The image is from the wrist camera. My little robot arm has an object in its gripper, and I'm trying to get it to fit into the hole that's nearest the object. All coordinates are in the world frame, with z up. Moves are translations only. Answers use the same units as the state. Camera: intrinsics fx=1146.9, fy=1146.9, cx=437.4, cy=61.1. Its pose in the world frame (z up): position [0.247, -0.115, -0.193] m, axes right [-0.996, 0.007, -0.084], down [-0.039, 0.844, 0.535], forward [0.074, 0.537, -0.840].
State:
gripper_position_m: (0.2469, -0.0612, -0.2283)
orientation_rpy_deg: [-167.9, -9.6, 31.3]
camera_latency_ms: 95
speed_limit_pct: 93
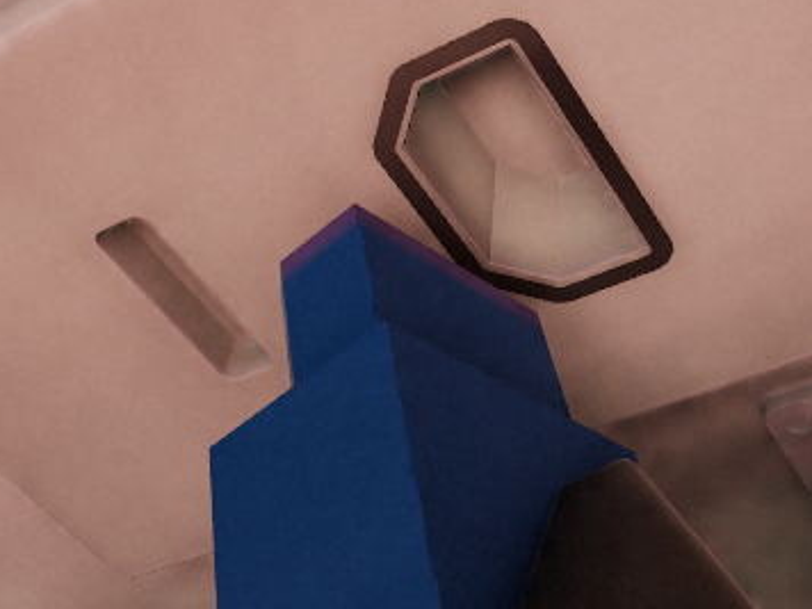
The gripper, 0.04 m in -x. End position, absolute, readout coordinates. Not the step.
(0.2069, -0.0612, -0.2283)
